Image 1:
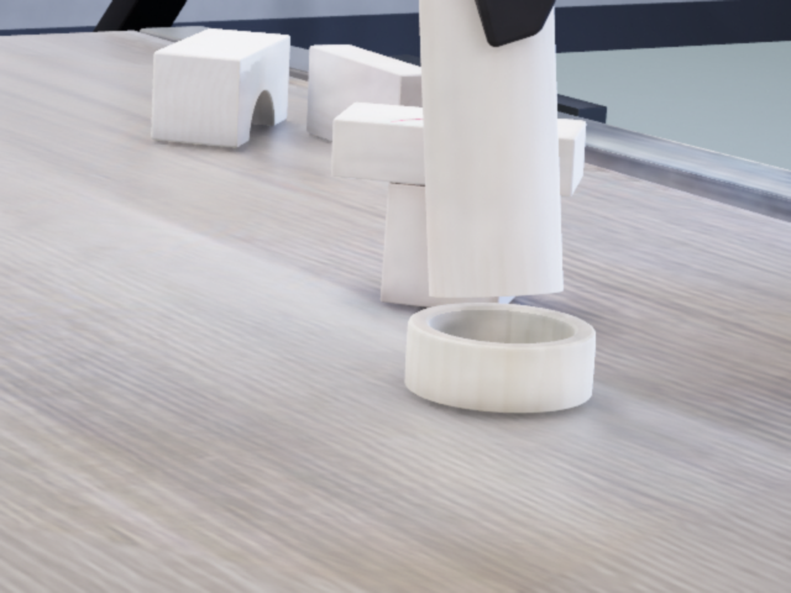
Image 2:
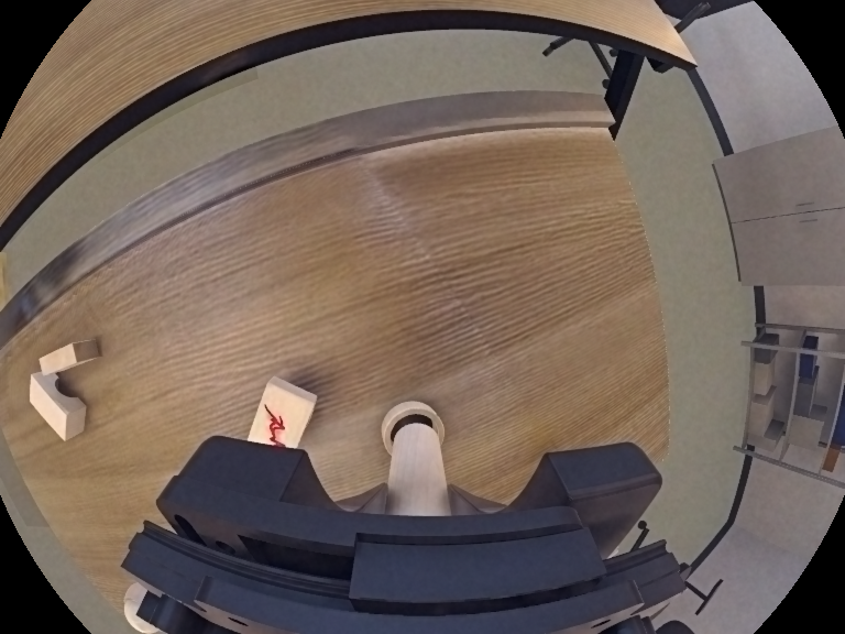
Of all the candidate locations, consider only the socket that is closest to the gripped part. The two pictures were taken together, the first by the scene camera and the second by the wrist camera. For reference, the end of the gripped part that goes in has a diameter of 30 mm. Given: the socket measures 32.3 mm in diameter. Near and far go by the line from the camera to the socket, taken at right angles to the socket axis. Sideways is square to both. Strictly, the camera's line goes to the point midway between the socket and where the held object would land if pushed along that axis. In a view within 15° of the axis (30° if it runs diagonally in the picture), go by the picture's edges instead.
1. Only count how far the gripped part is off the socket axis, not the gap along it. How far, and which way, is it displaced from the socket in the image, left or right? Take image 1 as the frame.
1.8 mm left

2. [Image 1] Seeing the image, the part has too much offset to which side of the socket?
The left

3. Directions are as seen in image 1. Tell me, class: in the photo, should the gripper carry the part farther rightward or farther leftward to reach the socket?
It should carry it farther rightward.

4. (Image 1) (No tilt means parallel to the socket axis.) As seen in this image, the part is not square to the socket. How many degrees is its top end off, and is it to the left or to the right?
6 degrees, to the left

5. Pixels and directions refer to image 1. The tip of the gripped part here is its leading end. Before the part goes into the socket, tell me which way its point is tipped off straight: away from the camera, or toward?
Toward
